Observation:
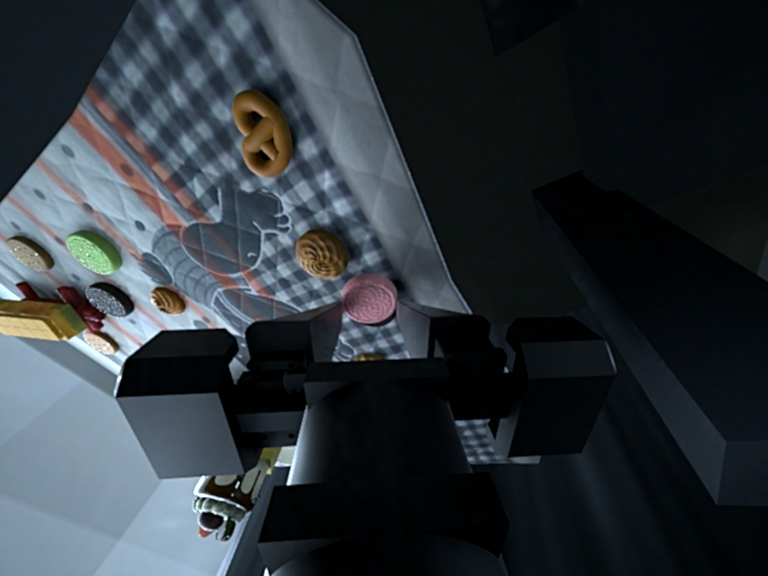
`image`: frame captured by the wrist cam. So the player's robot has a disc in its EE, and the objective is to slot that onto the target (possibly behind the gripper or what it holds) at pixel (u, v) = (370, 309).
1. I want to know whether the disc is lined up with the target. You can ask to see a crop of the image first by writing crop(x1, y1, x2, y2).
crop(310, 220, 470, 380)
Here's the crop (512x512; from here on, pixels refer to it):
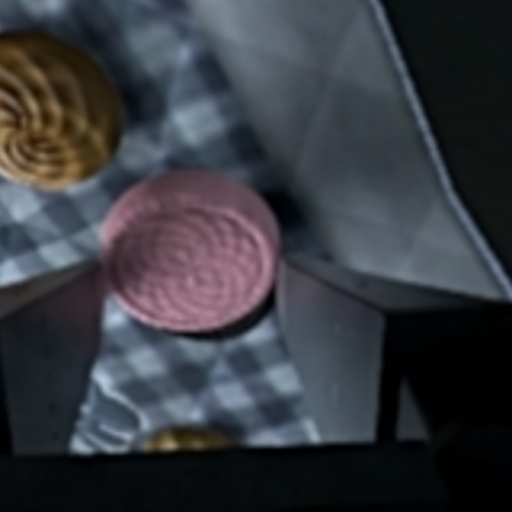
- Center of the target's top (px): [192, 285]
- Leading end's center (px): [190, 239]
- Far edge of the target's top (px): [172, 339]
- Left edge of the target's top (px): [114, 257]
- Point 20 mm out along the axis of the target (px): [172, 342]
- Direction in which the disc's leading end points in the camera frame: [-0.06, -0.60, 0.80]
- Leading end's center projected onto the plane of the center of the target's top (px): [197, 219]

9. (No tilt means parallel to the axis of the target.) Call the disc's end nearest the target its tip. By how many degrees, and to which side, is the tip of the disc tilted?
14° to the left

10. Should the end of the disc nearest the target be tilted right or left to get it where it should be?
right

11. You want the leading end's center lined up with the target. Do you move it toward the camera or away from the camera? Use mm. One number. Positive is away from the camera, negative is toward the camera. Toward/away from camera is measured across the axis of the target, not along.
+20.4

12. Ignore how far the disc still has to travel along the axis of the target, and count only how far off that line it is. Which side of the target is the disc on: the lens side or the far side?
the lens side
